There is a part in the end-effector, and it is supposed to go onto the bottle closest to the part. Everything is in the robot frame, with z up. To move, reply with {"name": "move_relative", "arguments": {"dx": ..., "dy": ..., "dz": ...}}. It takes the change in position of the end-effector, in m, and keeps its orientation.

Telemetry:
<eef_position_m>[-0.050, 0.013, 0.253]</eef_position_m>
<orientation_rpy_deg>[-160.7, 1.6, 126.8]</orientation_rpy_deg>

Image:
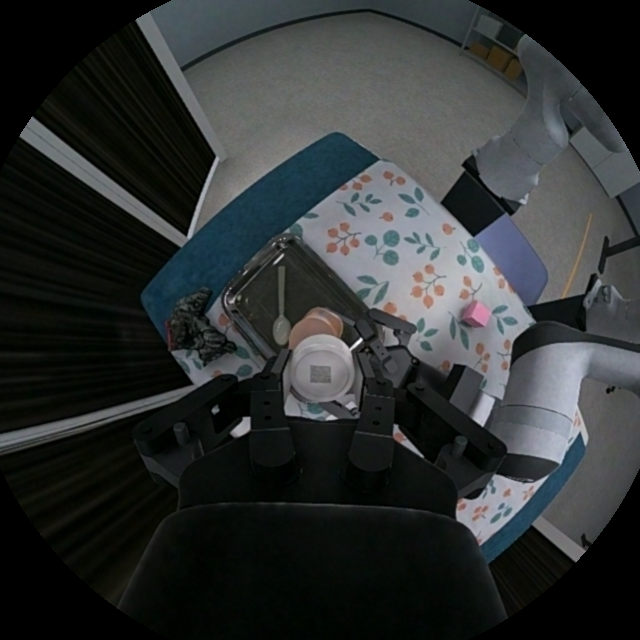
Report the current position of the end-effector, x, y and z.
[-0.050, 0.013, 0.253]
